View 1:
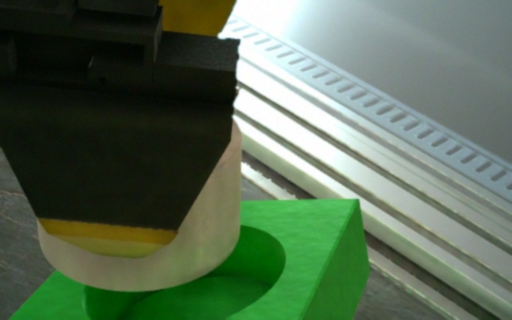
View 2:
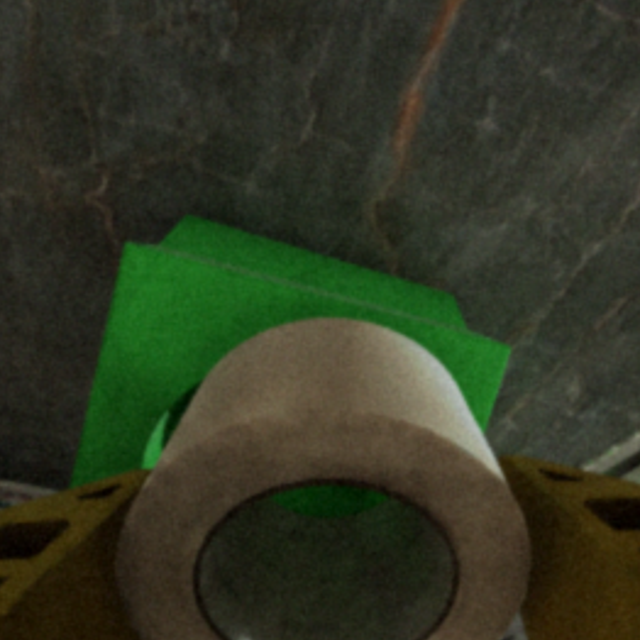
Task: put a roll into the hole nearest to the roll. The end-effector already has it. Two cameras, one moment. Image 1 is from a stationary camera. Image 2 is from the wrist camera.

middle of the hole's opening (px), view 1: (183,273)
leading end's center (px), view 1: (141,229)
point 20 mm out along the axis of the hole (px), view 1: (170,219)
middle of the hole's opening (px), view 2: (277,483)
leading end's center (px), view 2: (330,449)
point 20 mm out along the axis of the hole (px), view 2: (277,528)
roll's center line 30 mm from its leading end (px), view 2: (328,554)
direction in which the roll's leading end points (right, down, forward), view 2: [-0.04, -0.36, 0.93]
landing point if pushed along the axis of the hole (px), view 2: (325,430)
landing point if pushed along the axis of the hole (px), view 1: (149,260)

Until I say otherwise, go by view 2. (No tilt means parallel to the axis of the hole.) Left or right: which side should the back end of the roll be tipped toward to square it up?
Right

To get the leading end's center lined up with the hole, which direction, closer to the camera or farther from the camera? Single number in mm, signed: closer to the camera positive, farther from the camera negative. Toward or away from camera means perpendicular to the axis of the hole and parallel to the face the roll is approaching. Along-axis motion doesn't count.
-12

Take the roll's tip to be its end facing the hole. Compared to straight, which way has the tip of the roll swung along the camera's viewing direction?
Toward the camera

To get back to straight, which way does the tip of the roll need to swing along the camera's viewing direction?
Away from the camera
